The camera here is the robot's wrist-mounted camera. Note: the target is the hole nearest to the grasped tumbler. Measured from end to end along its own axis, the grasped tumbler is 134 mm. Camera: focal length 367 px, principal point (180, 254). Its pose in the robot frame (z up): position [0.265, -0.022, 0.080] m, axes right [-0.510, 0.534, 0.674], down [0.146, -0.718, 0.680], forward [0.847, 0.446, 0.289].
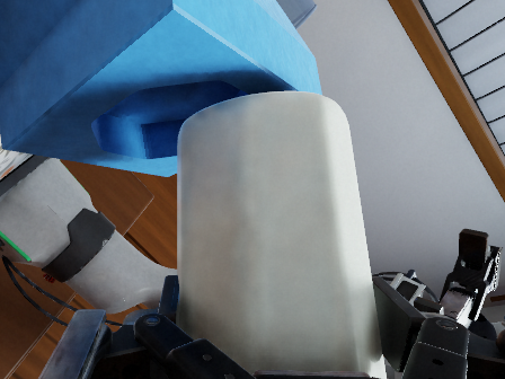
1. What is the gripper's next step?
Tilt the grasped tumbler's back end 5.5° right and 4.8° towards the camera, pivoting on its leading end. Move the grasped tumbler 33.7 mm left. Then guide it straight in.
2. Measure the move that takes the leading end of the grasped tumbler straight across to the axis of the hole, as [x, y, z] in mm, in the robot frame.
[21.6, -19.4, -17.0]
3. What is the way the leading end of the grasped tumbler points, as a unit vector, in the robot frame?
[-0.13, 0.67, -0.73]
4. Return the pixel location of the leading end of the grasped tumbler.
(256, 121)
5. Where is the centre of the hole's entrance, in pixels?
(175, 128)
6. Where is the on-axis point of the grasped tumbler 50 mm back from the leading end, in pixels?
(264, 241)
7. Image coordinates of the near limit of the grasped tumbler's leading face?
(260, 89)
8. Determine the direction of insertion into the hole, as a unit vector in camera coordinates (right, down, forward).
[-0.15, -0.99, 0.08]
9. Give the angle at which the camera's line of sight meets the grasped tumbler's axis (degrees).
72.5°
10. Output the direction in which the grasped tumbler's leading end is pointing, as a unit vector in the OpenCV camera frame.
[-0.07, -1.00, -0.02]
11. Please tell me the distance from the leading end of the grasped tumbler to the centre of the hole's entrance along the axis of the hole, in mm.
4.8 mm
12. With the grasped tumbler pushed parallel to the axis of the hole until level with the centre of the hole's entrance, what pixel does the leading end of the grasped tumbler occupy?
(254, 111)
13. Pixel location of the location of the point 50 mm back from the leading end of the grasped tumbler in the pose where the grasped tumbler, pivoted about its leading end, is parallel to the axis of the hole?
(276, 239)
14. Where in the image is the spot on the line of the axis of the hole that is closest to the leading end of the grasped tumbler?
(177, 138)
